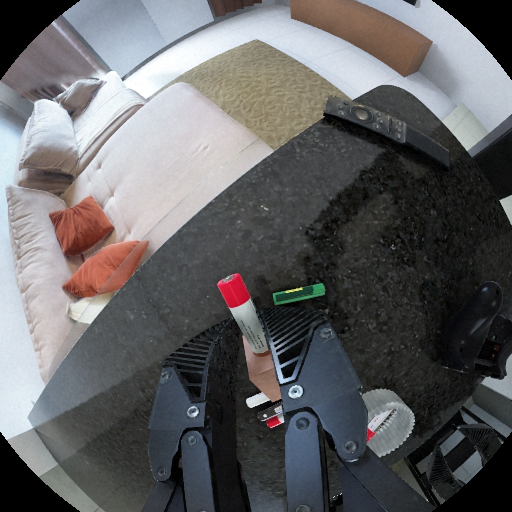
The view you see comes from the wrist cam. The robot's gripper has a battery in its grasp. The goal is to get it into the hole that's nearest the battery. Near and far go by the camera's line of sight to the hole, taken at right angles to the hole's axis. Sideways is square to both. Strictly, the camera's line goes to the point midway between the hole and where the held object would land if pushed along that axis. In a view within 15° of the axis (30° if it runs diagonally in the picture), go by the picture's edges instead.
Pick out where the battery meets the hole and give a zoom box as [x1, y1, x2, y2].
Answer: [190, 280, 310, 400]
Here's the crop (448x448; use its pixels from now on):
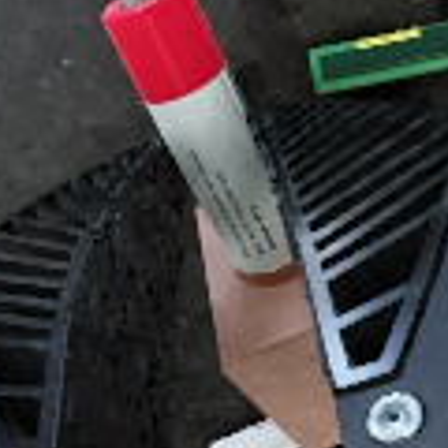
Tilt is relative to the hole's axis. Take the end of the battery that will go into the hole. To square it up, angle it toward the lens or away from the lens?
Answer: Away from the lens
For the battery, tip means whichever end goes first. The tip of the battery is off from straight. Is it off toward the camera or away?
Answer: toward
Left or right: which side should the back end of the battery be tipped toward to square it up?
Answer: Left
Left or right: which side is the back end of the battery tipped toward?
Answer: Right
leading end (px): (271, 247)
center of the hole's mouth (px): (281, 242)
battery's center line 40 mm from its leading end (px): (168, 49)
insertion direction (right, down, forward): [0.45, 0.83, 0.34]
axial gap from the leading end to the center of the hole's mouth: 1.6 mm
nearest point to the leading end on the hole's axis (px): (277, 236)
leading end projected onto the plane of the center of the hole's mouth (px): (275, 253)
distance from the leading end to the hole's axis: 2.4 mm
